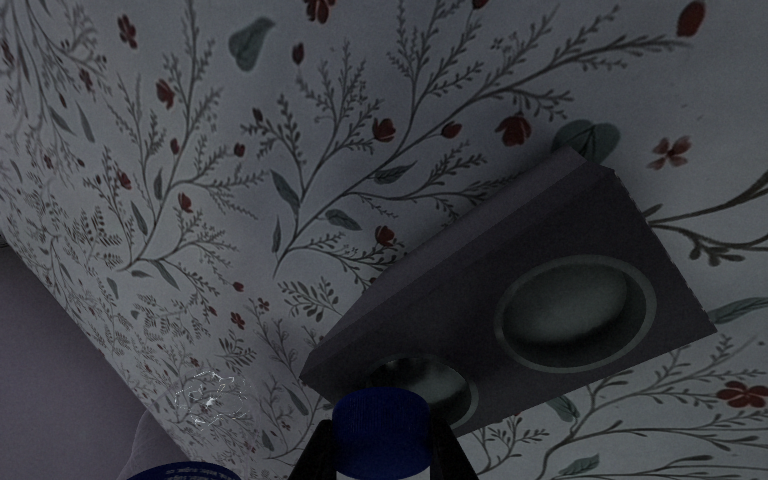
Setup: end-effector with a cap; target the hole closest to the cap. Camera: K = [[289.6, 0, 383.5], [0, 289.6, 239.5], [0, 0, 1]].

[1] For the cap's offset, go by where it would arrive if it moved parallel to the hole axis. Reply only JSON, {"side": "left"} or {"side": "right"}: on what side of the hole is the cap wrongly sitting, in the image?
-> {"side": "left"}
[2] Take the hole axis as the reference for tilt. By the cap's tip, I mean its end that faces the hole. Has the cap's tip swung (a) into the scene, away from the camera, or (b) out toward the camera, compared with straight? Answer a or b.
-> b
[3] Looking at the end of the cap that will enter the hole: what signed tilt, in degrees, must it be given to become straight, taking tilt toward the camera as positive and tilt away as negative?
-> -7°
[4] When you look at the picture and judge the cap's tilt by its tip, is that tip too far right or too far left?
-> The tip is too far left.
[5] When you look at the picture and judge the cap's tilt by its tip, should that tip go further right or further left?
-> The tip should go further right.
